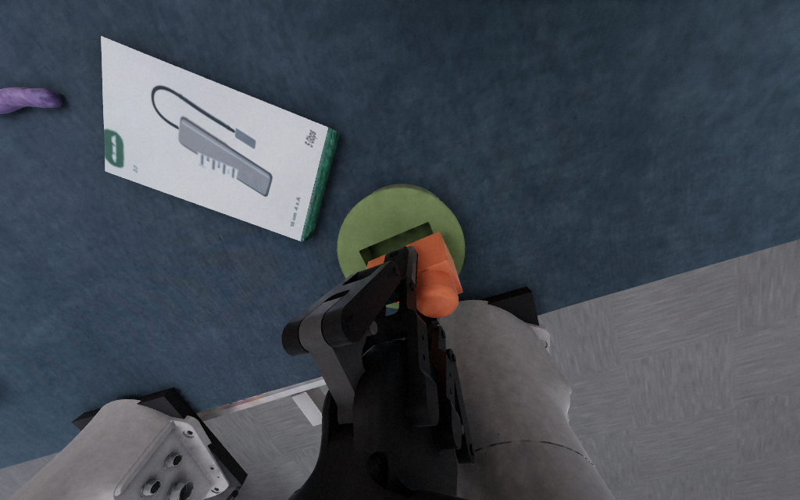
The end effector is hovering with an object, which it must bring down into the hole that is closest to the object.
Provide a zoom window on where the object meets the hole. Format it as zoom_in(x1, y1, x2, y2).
zoom_in(310, 130, 500, 320)
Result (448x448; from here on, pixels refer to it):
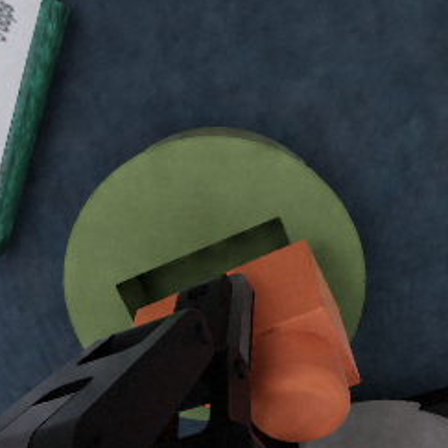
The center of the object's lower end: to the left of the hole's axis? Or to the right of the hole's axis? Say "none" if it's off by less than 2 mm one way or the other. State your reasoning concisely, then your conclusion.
Leading end at (236, 308), hole at (213, 291)
Gap along the axis ≈ 14.2 mm
Pushed straight in, it lands at (236, 294)
Its miss has a component of 23.1 px to the right
Scale that way ≈ 2.69 px/mm
Offset = 23.1 / 2.69 = 8.6 mm
Final answer: Right
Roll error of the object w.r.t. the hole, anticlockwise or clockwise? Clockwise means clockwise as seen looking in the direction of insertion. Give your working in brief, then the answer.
Across its leading end, its midline runs from (157, 340) to (322, 274)
Matched to the hole, that would run from (155, 337) to (324, 277)
So it's rolled about 3° anticlockwise
Final answer: Anticlockwise
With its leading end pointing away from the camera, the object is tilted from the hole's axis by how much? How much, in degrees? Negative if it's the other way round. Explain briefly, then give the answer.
If it were straight, the object would be seen about 21° from end-on
It's seen about 36° from end-on
Its rear end leans 36 - 21 = 15° further from the camera, so its leading end points nearer to the camera
Final answer: -15
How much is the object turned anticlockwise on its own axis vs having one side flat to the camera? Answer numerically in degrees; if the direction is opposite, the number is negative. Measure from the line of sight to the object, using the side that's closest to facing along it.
24
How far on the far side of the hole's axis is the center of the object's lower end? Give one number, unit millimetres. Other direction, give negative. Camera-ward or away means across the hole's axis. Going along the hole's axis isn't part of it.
1.1
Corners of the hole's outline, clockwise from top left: (114, 285), (279, 215), (313, 297), (153, 360)
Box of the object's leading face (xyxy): [134, 237, 338, 369]
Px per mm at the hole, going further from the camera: 2.5
